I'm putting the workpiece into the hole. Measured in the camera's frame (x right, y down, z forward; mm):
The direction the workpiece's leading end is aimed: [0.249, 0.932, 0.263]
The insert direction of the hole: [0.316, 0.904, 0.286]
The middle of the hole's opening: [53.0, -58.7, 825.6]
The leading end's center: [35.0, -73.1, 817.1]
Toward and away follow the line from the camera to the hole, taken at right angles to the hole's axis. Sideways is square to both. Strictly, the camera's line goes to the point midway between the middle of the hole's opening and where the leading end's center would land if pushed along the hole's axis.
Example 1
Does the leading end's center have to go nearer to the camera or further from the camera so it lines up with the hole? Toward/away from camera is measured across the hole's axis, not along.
further

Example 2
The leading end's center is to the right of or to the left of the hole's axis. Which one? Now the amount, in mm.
12.0 mm left

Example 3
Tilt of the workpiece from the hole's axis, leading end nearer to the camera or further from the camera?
nearer

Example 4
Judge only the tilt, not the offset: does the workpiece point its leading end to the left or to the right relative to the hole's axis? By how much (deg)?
4 degrees left
